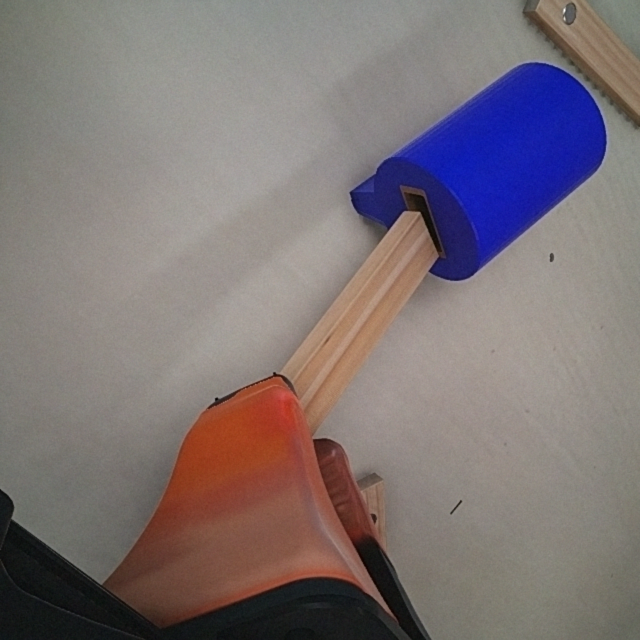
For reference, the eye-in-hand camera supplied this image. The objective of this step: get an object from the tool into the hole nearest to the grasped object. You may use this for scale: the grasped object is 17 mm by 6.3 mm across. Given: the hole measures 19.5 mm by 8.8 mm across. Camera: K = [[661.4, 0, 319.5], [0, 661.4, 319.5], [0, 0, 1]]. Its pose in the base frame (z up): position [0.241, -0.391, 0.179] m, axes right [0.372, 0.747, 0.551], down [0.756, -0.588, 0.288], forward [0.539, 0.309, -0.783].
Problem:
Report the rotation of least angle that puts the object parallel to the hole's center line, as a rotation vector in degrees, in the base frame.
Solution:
[14, 0, -6]
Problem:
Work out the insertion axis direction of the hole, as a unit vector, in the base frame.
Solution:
[0.00, 1.00, 0.00]
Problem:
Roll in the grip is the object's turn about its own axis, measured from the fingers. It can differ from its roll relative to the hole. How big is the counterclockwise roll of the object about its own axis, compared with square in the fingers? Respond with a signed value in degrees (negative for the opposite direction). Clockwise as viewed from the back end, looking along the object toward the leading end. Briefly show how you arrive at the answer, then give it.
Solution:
Across its leading end, its midline runs from (412, 211) to (431, 254)
Square in the fingers, that would run from (411, 210) to (431, 255)
So it's rolled about 1° clockwise
Final answer: -1
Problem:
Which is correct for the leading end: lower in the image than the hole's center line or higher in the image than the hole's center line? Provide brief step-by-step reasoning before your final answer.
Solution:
Leading end at (422, 233), hole at (423, 222)
Gap along the axis ≈ 1.6 mm
Pushed straight in, it lands at (425, 230)
Its miss has a component of 8.1 px down in the image
Scale that way ≈ 3.4 px/mm
Offset = 8.1 / 3.4 = 2.4 mm
Final answer: Lower
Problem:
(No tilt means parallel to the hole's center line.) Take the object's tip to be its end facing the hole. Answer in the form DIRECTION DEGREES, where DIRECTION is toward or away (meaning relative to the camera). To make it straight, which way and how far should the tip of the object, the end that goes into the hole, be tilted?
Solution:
toward 8
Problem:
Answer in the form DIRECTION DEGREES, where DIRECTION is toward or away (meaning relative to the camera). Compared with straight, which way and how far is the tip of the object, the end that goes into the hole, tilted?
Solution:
away 8
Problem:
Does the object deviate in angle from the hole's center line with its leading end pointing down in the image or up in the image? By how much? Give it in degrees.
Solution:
Up, 13°
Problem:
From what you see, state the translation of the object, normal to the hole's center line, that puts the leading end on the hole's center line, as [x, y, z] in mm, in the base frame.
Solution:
[-2.9, 0.0, 0.0]
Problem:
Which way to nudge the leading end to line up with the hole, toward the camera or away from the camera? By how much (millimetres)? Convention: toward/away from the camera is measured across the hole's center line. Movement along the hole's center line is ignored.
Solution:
Toward, 1.6 mm
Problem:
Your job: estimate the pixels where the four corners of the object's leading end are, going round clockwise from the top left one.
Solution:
(403, 210), (421, 211), (440, 255), (422, 254)
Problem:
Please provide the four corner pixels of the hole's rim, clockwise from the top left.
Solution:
(403, 191), (423, 196), (442, 252), (422, 246)
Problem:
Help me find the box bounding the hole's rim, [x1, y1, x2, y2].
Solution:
[403, 191, 442, 252]
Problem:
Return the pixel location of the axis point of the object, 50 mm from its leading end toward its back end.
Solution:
(329, 359)
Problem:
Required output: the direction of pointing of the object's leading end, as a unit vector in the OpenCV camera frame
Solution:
[0.55, -0.72, 0.43]
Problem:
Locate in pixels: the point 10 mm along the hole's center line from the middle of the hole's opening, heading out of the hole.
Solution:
(398, 241)
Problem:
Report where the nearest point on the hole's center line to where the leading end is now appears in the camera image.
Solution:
(419, 225)
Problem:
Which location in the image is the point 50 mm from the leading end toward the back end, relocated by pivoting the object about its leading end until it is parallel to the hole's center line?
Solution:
(293, 334)
